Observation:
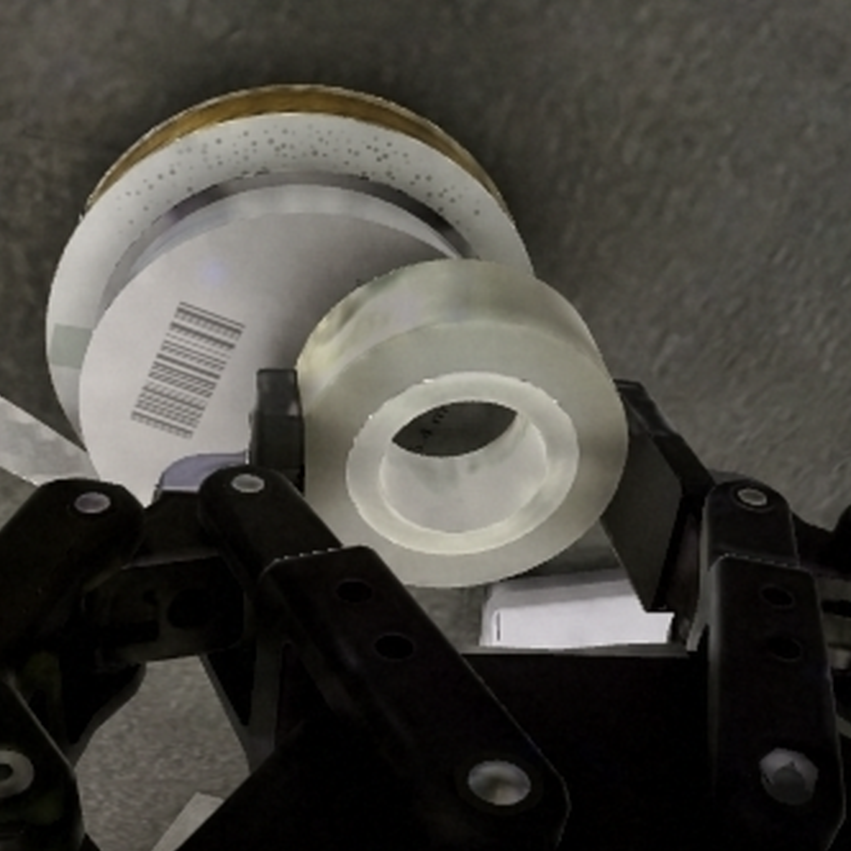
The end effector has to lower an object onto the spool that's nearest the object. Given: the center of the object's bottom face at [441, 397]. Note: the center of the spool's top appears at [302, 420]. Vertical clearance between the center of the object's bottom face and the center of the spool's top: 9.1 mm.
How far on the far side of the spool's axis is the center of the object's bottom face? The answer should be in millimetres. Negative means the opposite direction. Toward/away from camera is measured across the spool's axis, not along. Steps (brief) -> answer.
Leading end at [441, 397], spool at [302, 420]
Gap along the axis ≈ 9.1 mm
Pushed straight on, it lands at [434, 368]
Its miss has a component of 34.9 px toward the camera
Scale that way ≈ 4.57 px/mm
Offset = 34.9 / 4.57 = 7.6 mm
Answer: -7.6

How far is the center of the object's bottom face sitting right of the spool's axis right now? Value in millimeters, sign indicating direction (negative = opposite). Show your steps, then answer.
Leading end at [441, 397], spool at [302, 420]
Gap along the axis ≈ 9.1 mm
Pushed straight on, it lands at [434, 368]
Its miss has a component of 138.1 px right
Scale that way ≈ 5.55 px/mm
Offset = 138.1 / 5.55 = 24.9 mm
Answer: 24.9
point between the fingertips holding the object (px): [445, 418]
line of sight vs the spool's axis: 36°
